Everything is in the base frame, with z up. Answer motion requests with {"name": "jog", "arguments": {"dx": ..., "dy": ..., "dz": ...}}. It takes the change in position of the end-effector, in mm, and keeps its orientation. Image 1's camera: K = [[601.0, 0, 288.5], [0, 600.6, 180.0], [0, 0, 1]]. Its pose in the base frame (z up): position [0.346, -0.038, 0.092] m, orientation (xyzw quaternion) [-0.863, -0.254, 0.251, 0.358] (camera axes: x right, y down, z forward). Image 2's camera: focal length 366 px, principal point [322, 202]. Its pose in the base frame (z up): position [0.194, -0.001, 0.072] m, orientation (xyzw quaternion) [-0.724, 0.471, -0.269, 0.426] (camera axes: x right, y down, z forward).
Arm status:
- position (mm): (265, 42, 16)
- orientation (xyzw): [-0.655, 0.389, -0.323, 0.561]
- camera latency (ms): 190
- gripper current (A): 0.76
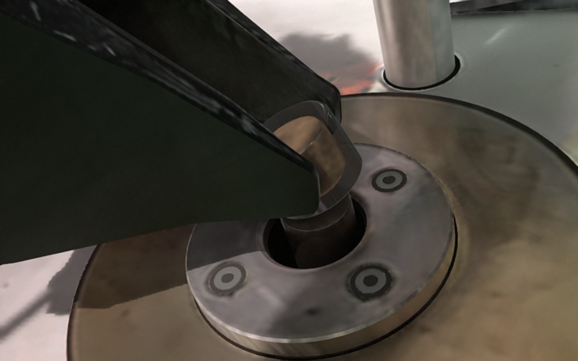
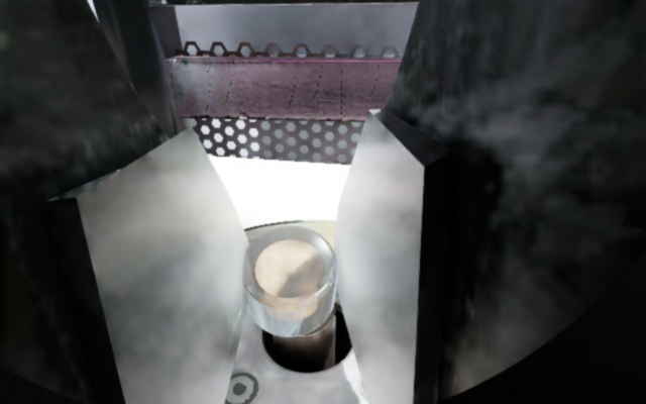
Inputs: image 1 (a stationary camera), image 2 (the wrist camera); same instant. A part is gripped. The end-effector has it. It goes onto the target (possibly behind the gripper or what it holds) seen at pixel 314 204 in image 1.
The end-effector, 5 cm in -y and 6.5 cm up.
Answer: {"name": "jog", "arguments": {"dx": 0, "dy": -50, "dz": 65}}
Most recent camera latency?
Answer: 190 ms
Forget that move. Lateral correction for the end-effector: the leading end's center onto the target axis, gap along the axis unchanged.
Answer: {"name": "jog", "arguments": {"dx": 0, "dy": -4, "dz": 0}}
